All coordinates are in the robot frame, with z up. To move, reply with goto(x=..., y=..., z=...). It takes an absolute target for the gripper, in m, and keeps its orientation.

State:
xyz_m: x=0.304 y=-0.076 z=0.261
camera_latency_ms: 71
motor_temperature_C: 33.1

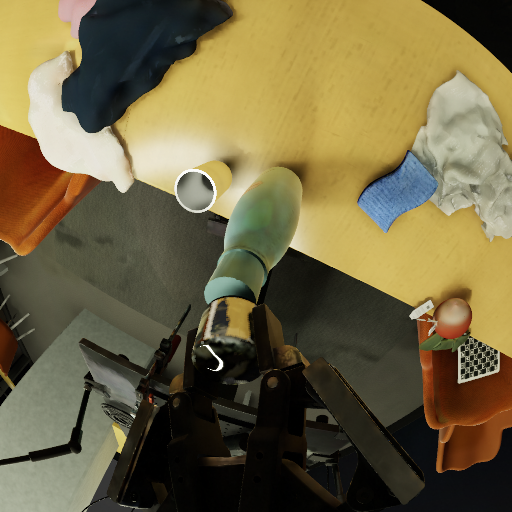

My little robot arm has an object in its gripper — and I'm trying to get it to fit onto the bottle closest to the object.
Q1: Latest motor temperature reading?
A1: 33.1 C

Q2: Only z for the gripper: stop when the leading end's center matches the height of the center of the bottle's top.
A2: goto(x=0.304, y=-0.076, z=0.252)

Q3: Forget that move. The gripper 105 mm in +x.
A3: goto(x=0.409, y=-0.076, z=0.261)
